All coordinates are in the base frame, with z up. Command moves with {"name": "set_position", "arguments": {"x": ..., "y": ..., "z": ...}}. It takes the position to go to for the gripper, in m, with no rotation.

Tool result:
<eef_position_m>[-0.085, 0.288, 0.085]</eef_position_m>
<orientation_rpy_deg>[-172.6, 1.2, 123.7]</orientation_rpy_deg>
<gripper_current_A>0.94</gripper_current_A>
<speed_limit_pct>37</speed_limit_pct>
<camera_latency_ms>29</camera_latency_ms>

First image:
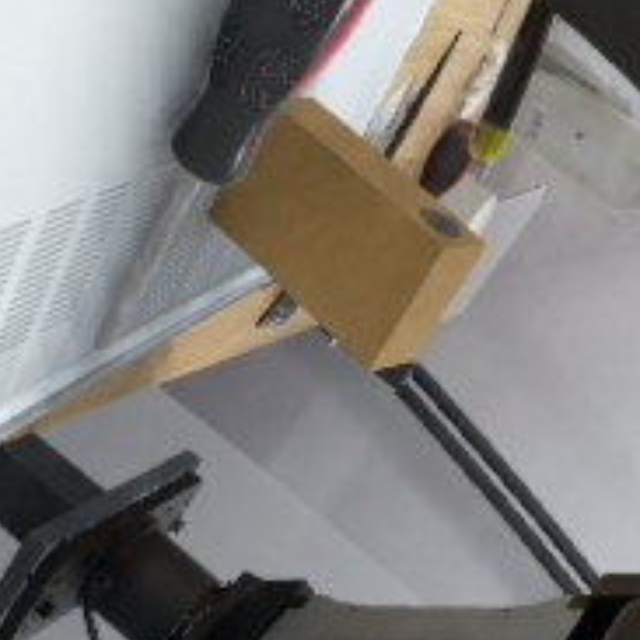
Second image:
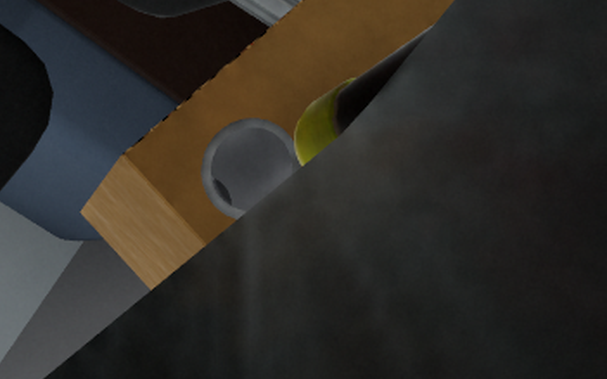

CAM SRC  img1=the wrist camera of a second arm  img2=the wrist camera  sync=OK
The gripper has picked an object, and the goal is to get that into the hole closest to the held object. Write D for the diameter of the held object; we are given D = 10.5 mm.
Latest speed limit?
37%
